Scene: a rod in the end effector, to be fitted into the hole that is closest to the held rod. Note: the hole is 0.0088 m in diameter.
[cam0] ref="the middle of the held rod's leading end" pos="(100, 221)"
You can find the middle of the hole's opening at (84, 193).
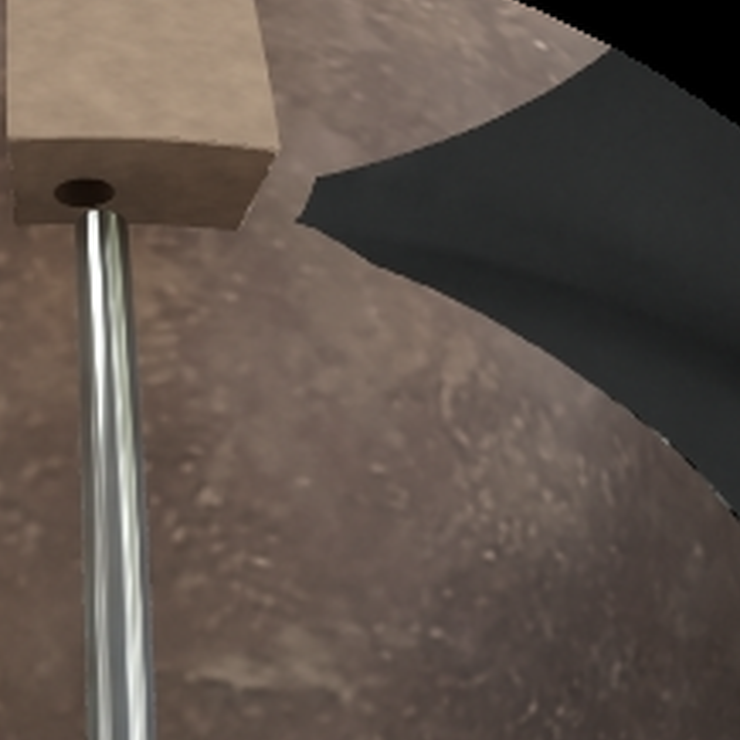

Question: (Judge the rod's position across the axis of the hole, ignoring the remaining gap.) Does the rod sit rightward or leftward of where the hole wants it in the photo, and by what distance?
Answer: Rightward, 2.1 mm
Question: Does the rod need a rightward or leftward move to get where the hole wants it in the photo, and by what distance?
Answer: Leftward, 2.1 mm
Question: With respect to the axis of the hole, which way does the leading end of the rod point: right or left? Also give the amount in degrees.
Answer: 0 deg
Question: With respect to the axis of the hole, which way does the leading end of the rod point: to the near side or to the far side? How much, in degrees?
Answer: Far side, 15 deg
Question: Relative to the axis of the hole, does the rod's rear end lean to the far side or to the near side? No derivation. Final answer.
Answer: Near side
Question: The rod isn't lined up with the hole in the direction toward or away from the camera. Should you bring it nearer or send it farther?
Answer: Farther
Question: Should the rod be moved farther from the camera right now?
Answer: Yes
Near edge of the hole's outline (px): (83, 178)
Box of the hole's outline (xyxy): [53, 178, 115, 207]
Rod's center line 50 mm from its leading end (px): (113, 491)
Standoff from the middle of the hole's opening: 7.1 mm
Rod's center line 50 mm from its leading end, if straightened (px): (114, 524)
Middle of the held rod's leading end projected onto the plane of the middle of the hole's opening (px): (98, 187)
